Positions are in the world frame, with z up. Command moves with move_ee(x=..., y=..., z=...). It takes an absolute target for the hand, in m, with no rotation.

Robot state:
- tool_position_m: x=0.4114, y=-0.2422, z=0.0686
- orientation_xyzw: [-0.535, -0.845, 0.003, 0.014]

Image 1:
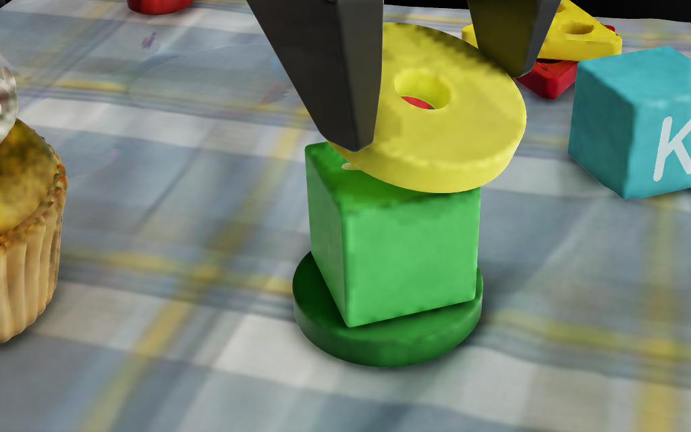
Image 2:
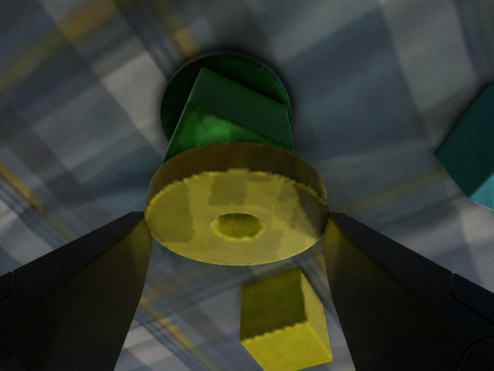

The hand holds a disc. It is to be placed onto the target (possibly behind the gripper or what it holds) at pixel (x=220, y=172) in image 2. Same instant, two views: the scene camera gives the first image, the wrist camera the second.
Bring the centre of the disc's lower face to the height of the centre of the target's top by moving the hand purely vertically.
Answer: move_ee(x=0.4114, y=-0.2422, z=0.0587)

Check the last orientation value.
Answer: [-0.535, -0.845, 0.003, 0.014]
